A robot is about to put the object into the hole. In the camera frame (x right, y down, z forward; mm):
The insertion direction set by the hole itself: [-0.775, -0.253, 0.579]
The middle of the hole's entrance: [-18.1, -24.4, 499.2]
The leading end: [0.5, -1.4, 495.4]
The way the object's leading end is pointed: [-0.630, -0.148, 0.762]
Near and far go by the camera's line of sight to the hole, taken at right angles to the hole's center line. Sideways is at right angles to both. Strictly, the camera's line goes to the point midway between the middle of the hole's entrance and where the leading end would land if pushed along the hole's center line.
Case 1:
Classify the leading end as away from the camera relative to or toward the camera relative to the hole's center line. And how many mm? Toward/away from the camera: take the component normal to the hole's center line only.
Away, 10.8 mm
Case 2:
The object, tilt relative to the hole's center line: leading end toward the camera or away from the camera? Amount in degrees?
Away, 14 deg
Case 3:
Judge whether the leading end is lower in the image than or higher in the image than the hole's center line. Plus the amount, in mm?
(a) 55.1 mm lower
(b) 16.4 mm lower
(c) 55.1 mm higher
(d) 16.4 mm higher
b
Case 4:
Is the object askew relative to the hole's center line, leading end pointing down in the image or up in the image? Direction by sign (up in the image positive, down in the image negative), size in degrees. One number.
-3
